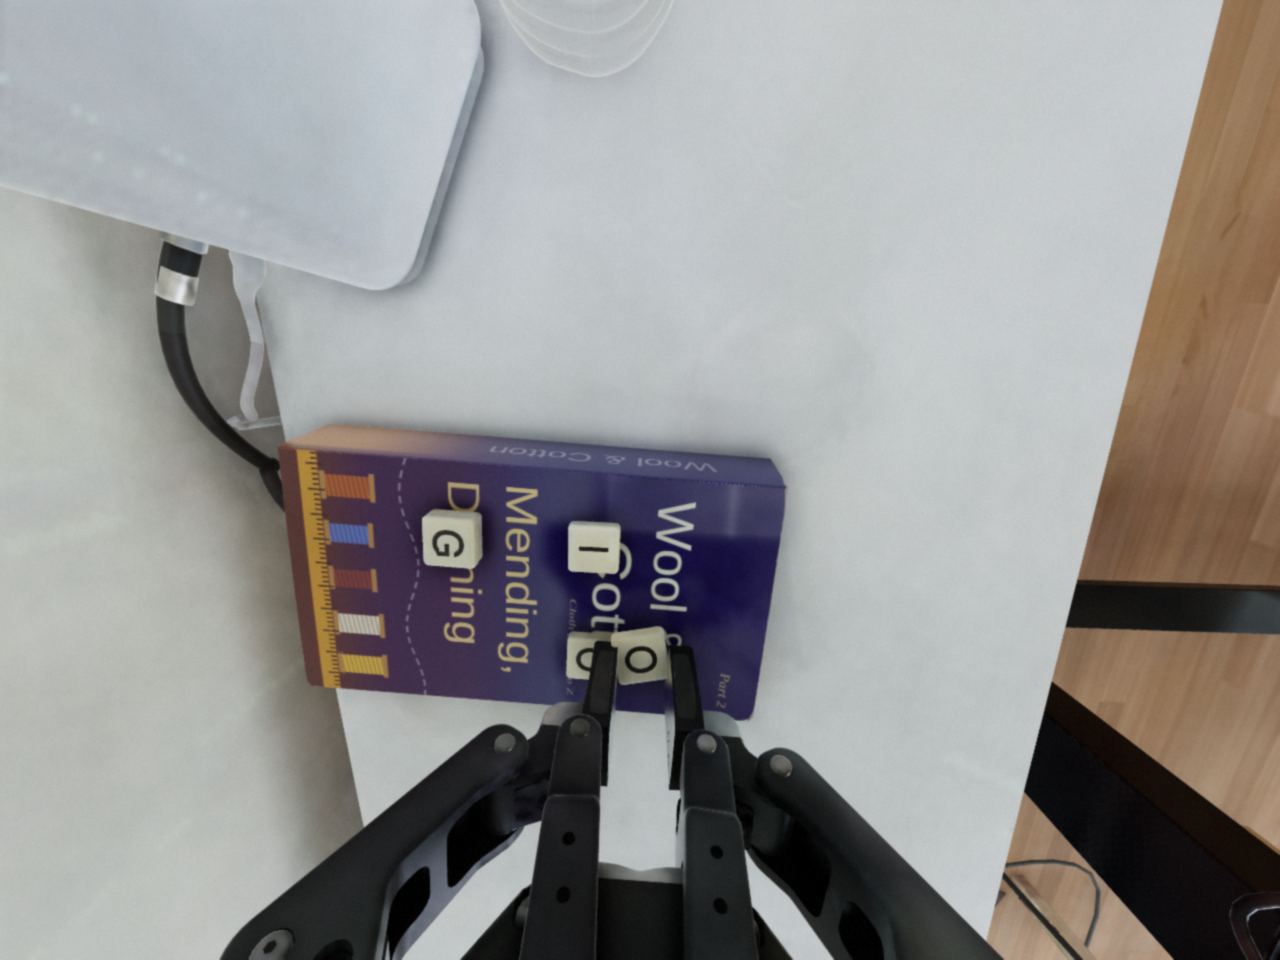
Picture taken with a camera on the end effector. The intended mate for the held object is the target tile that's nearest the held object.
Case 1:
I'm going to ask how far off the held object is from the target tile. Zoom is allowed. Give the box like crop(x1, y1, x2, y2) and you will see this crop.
crop(490, 490, 780, 780)
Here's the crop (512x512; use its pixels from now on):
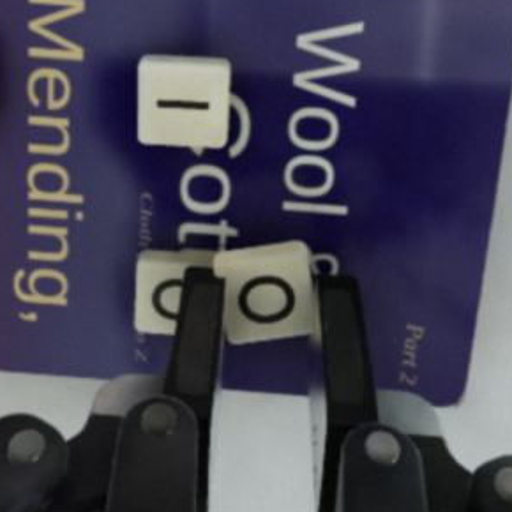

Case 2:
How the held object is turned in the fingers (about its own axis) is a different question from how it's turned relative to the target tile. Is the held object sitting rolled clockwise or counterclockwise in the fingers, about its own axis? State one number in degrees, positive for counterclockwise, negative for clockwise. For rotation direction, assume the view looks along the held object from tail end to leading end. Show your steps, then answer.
Across its leading end, its midline runs from [221, 293] to [311, 280]
Square in the fingers, that would run from [220, 283] to [312, 290]
So it's rolled about 14° counterclockwise
Answer: +14

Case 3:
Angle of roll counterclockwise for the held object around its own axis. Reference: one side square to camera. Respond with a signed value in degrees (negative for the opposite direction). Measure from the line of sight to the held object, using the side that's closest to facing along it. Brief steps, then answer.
Across its leading end, its midline runs from [221, 293] to [311, 280]
Square to the camera, that would run from [220, 286] to [312, 288]
So it's rolled about 10° counterclockwise
Answer: +10

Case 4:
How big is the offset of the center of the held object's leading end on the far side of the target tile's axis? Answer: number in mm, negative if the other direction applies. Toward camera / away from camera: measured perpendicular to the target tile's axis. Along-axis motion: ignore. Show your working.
Leading end at [266, 287], target tile at [177, 300]
Gap along the axis ≈ 9.6 mm
Pushed straight on, it lands at [267, 260]
Its miss has a component of 50.7 px to the near side
Scale that way ≈ 3.92 px/mm
Offset = 50.7 / 3.92 = 12.9 mm
Answer: -12.9

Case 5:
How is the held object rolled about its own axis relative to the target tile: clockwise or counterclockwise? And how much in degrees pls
counterclockwise, 14°

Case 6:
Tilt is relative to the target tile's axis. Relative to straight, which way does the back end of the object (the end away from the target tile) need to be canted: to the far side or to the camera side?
Far side
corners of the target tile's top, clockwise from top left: [136, 259], [222, 266], [217, 340], [133, 334]
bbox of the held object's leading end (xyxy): [213, 238, 318, 334]
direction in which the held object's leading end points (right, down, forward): [0.01, -0.18, 0.98]
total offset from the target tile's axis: 22.9 mm
